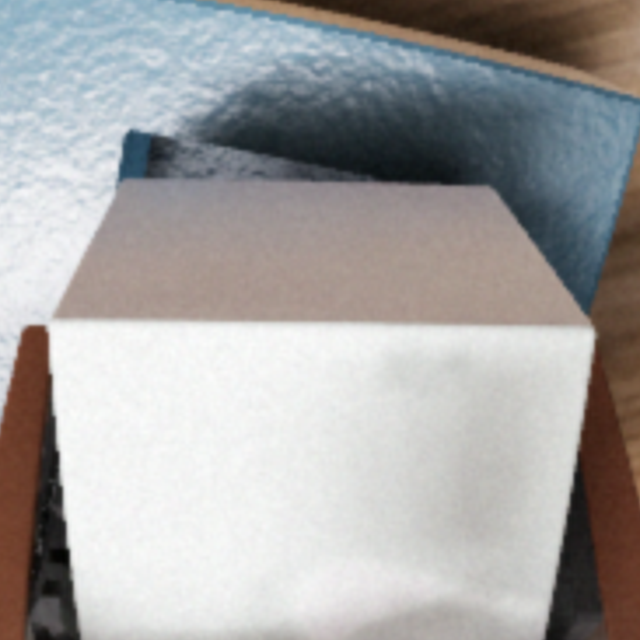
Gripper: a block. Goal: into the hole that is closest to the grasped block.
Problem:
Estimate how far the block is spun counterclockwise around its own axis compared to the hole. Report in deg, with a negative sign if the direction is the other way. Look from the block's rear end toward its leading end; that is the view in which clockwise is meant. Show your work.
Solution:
Across its leading end, its midline runs from x=127, y=355 to x=477, y=359
Matched to the hole, that would run from x=128, y=328 to x=472, y=386
So it's rolled about 10° counterclockwise
Final answer: 10

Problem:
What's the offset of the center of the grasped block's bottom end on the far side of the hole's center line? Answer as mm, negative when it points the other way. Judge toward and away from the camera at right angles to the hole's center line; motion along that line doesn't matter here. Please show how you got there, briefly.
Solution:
Leading end at x=303, y=358, hole at x=272, y=344
Gap along the axis ≈ 8.0 mm
Pushed straight in, it lands at x=304, y=339
Its miss has a component of 8.5 px to the near side
Scale that way ≈ 6.08 px/mm
Offset = 8.5 / 6.08 = 1.4 mm
Final answer: -1.4

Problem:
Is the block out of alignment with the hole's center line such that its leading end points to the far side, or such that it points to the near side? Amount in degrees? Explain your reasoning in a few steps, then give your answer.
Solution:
If it were straight, the block would be seen about 21° from end-on
It's seen about 25° from end-on
Its rear end leans 25 - 21 = 4° to the far side, so its leading end points to the near side
Final answer: 4 degrees to the near side
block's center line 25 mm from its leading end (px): x=309, y=441
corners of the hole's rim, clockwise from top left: x=125, y=128, x=492, y=203, x=404, y=533, x=77, y=471
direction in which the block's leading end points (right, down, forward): [-0.07, -0.40, 0.91]
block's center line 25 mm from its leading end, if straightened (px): x=299, y=430
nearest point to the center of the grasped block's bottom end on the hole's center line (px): x=270, y=363
